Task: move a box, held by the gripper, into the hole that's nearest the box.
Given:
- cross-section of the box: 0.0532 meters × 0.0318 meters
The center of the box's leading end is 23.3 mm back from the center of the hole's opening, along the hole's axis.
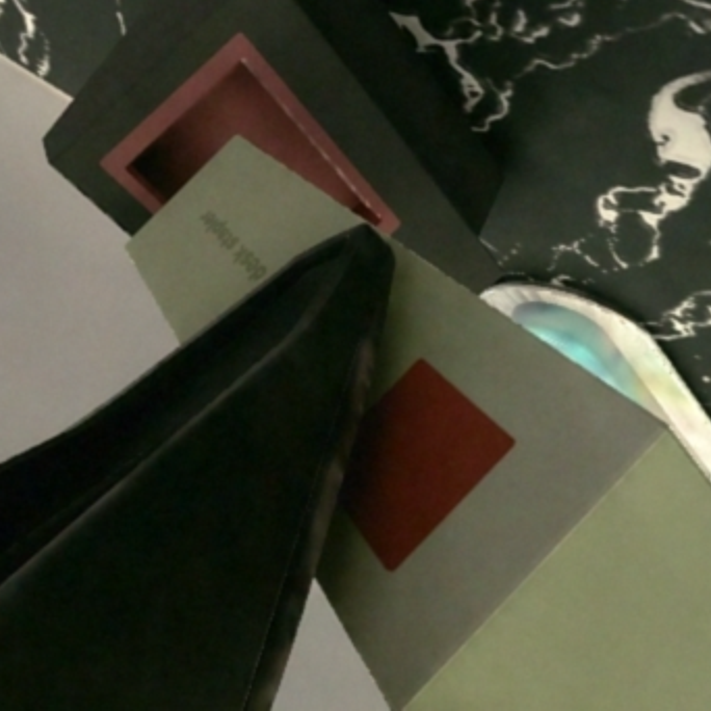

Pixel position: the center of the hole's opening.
(262, 196)

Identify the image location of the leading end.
(263, 270)

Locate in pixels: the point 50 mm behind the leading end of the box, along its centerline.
(370, 383)

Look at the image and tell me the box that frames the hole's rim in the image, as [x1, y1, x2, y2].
[123, 56, 383, 315]

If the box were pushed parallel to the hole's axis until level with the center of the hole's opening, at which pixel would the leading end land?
(232, 226)

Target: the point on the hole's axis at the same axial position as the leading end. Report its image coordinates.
(296, 236)

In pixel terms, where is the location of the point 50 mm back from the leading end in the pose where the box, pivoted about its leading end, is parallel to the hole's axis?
(359, 409)

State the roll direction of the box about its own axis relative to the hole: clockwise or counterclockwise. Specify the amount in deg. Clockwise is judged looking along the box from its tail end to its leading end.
0°

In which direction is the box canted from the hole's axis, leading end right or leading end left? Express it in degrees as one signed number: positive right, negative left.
-2

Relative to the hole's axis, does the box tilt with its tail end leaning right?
yes

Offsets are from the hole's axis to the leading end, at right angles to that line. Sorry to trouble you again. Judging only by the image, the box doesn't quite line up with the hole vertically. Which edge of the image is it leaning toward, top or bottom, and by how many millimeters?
Bottom, 6.9 mm

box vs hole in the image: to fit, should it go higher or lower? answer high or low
high

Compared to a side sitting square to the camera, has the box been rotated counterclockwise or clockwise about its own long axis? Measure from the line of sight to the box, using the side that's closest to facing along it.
counterclockwise

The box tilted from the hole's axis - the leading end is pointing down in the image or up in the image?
down

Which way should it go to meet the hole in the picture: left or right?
Right

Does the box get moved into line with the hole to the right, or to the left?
right
